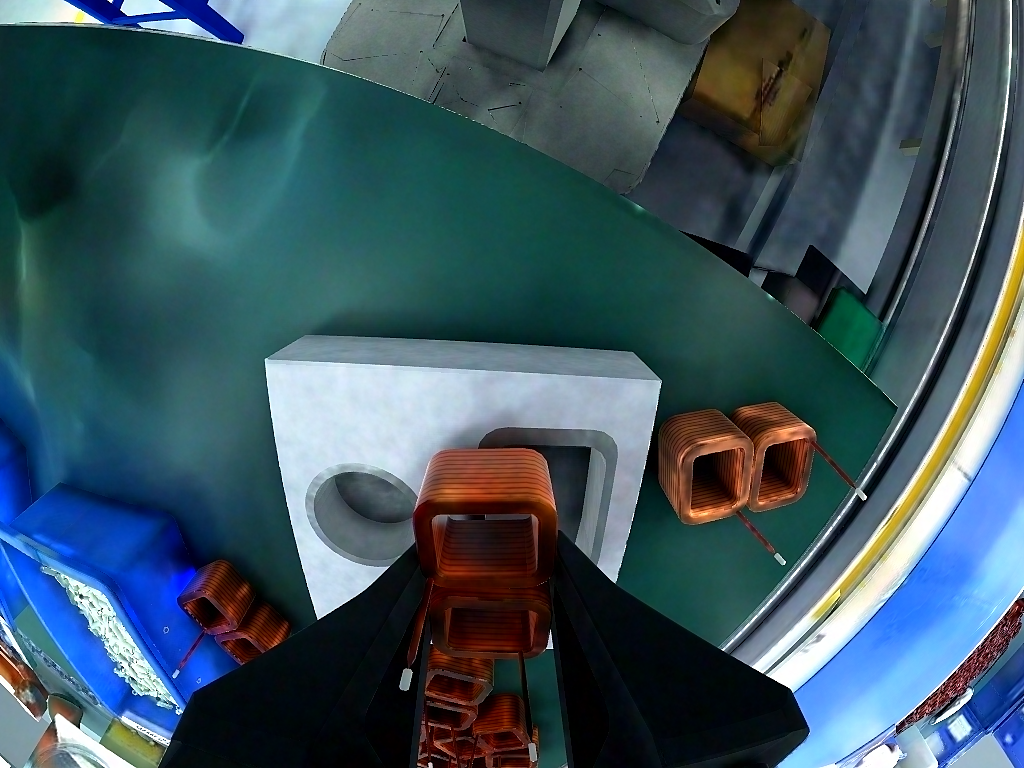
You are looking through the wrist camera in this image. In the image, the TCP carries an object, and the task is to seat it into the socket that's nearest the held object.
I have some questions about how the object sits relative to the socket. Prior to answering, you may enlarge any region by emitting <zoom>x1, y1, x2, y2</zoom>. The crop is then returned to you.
<zoom>290, 250, 770, 730</zoom>
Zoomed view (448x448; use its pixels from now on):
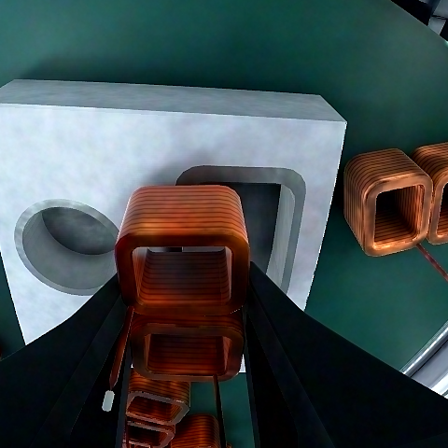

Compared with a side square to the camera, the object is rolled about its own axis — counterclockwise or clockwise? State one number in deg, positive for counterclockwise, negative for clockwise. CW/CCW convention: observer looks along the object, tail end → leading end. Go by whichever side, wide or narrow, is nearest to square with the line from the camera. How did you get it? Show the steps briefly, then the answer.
Across its leading end, its midline runs from (134, 264) to (240, 265)
Square to the camera, that would run from (134, 263) to (239, 267)
So it's rolled about 3° counterclockwise
Answer: 3

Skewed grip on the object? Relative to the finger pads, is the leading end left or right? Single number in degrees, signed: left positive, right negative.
0

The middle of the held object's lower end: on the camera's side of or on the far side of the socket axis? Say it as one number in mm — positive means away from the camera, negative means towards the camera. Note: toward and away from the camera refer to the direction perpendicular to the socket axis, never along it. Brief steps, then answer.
Leading end at (187, 265), socket at (234, 262)
Gap along the axis ≈ 5.6 mm
Pushed straight in, it lands at (187, 254)
Its miss has a component of 10.1 px towards the camera
Scale that way ≈ 2.58 px/mm
Offset = 10.1 / 2.58 = 3.9 mm
Answer: -3.9

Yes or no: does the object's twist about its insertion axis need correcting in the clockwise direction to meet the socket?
Yes

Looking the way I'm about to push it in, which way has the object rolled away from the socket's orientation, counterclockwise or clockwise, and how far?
Counterclockwise, 3°.

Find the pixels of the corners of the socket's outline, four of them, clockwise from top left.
(185, 179), (300, 184), (272, 323), (179, 322)

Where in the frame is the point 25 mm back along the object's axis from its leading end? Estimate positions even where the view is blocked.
(185, 328)

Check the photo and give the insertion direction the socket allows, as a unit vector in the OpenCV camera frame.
[-0.02, -0.33, 0.94]

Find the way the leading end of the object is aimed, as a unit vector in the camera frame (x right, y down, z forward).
[-0.02, -0.33, 0.94]

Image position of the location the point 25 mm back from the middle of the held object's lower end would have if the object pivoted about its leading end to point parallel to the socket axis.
(184, 328)

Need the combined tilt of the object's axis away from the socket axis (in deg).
0
